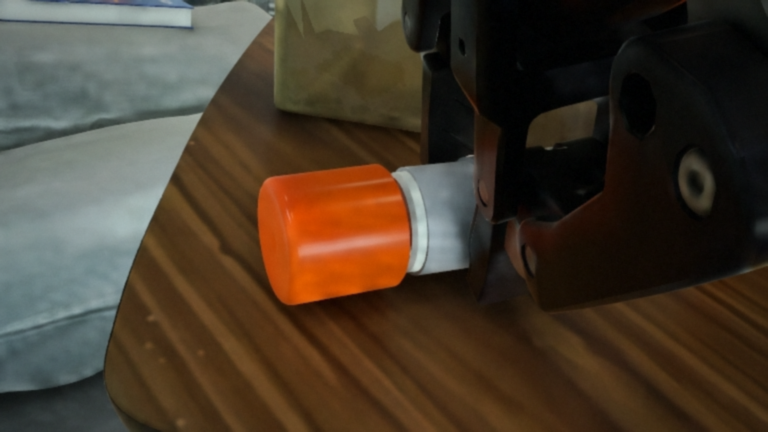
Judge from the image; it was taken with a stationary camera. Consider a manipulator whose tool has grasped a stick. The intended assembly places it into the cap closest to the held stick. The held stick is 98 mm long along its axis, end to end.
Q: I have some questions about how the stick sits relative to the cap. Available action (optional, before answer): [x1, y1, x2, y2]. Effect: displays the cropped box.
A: [310, 110, 510, 310]
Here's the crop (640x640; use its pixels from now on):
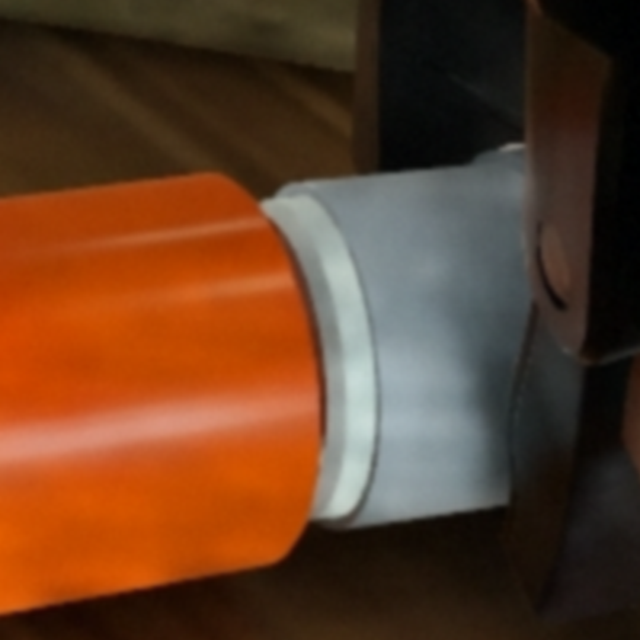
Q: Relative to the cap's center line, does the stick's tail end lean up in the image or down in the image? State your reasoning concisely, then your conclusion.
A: Leading end at (269, 362)
10 mm back along its center line: (401, 344)
If it were straight, that would be at (397, 341)
The difference has a component of 3.8 px down in the image
At about 14.08 px/mm, that's 3.8 / 14.08 = 0.3 mm
Its tail end leans asin(0.3 / 10) = 2° that way, so its leading end points up in the image
So: down
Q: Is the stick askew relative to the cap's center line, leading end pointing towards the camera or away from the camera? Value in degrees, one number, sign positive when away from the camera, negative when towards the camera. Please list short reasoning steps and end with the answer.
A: Leading end at (269, 362)
10 mm back along its center line: (401, 344)
If it were straight, that would be at (397, 341)
The difference has a component of 4.5 px towards the camera
At about 6.29 px/mm, that's 4.5 / 6.29 = 0.7 mm
Its tail end leans asin(0.7 / 10) = 4° that way, so its leading end points away from the camera
So: 4
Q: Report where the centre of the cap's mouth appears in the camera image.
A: (235, 368)
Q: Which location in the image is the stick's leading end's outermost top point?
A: (247, 201)
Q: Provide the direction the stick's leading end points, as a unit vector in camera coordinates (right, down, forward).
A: [-0.94, 0.12, -0.32]
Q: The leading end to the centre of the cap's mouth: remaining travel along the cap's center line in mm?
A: 2.6 mm
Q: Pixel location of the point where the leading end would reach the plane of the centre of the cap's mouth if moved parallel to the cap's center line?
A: (235, 367)
